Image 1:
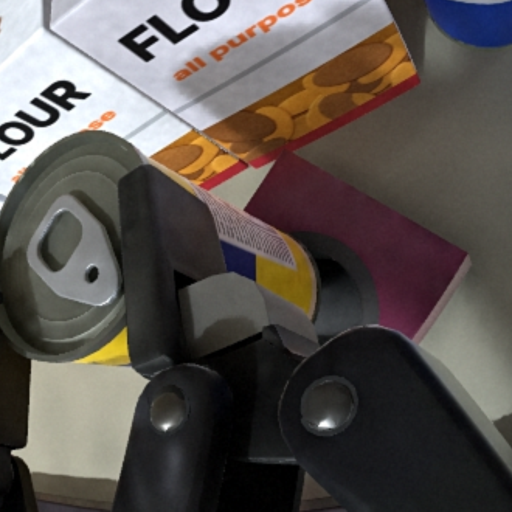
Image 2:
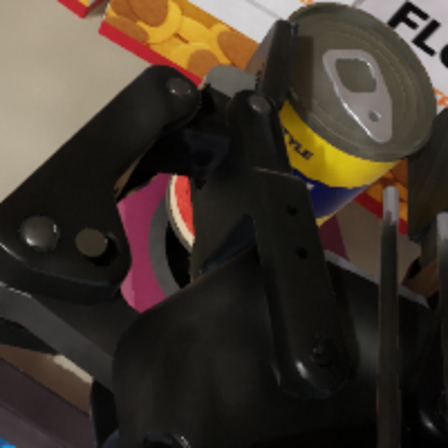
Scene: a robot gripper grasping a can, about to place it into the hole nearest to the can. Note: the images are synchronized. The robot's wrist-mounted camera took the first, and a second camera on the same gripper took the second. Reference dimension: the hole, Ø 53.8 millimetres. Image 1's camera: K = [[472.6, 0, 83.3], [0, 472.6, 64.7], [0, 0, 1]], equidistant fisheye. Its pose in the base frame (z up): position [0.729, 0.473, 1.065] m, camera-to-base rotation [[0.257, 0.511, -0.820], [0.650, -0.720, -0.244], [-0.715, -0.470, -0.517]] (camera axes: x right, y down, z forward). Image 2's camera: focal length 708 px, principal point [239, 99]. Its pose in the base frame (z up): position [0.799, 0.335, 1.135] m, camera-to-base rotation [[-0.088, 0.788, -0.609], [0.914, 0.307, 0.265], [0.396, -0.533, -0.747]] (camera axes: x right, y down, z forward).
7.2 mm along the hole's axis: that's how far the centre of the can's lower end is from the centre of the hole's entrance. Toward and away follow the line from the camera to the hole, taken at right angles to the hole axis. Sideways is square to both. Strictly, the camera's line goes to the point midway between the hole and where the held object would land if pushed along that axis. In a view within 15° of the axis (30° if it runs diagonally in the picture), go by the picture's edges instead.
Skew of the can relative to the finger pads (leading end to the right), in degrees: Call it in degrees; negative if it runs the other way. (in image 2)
0

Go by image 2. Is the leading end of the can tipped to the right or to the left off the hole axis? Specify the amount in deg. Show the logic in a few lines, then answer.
Leading end at [231, 207]
50 mm back along its center line: [292, 145]
If it were straight, that would be at [289, 144]
The difference has a component of 2.4 px to the right
At about 3.04 px/mm, that's 2.4 / 3.04 = 0.8 mm
Its tail end leans asin(0.8 / 50) = 1° that way, so its leading end points to the left
So: 1 degree left

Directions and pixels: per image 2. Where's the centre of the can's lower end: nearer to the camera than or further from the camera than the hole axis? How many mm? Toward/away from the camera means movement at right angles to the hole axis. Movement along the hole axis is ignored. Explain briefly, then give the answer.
Image 2: leading end at [231, 207], hole at [232, 250]
Image 1: leading end at [251, 298], hole at [287, 321]
Let g be the gap along the axis, d the offset away from image 2's camera, and s the offset to the right in image 2
s ≈ -11.6 mm
In image 2 it looks 10.6 mm out along the axis: 0.53 g + 0.85 d + 0.03 s = 10.6
In image 1 it looks -6.5 mm across the axis (down is positive): -0.99 d - 0.16 s = -6.5
Solving: g = 7.1 mm, d = 8.4 mm
So: 8.4 mm further

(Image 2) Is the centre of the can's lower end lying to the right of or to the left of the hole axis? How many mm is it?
11.6 mm left
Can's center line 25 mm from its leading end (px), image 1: [216, 289]
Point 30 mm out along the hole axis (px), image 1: [249, 316]
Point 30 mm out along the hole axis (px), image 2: [265, 218]
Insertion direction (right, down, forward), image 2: [-0.40, 0.53, 0.75]
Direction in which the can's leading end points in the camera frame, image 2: [-0.41, 0.53, 0.74]
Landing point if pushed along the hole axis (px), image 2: [224, 215]
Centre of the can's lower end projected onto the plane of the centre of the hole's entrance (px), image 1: [260, 300]
